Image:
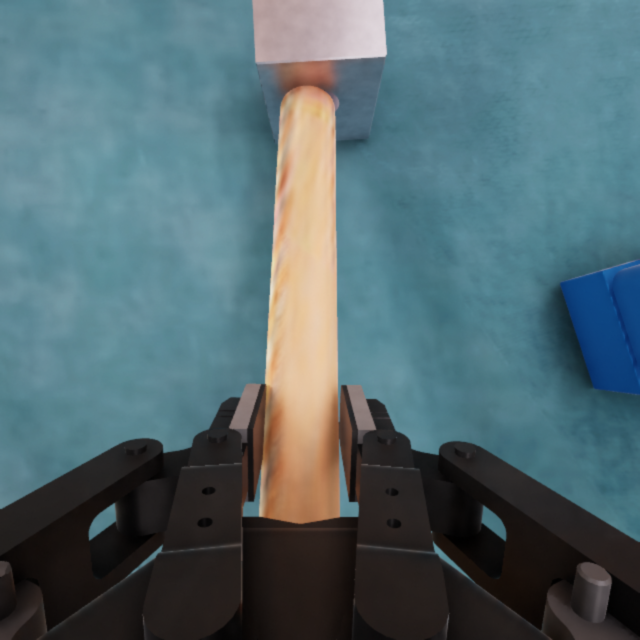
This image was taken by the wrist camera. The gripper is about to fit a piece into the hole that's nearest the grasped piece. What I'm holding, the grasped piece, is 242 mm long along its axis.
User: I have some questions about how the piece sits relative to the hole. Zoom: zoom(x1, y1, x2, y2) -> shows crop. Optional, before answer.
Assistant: zoom(160, 0, 480, 320)
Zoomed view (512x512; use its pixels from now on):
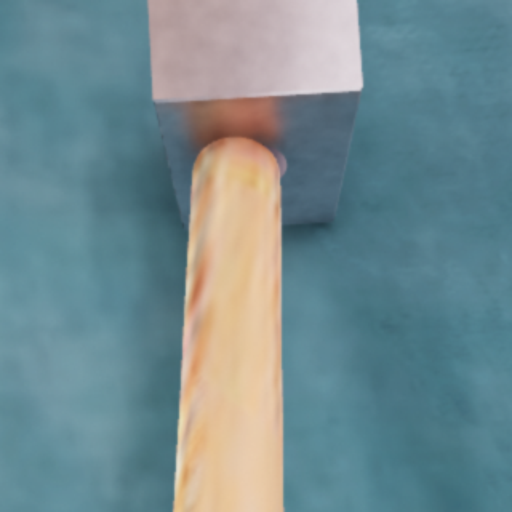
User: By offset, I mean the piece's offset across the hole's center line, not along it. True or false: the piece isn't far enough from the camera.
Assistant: True
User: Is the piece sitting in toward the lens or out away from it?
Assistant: in
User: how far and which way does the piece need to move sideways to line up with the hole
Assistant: 2 mm right
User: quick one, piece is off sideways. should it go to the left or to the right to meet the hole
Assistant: to the right
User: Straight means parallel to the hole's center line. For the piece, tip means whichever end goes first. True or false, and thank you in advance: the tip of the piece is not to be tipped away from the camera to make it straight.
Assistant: True
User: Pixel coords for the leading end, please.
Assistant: (236, 172)
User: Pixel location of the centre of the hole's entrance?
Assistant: (241, 168)
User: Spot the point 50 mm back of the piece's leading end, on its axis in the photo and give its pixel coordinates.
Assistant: (233, 306)
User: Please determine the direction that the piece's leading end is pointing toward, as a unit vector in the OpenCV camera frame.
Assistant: [0.00, -0.92, 0.40]
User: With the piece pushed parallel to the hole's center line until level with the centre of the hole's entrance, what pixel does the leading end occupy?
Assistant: (235, 158)
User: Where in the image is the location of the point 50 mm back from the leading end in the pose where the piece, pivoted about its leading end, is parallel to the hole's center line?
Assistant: (245, 335)
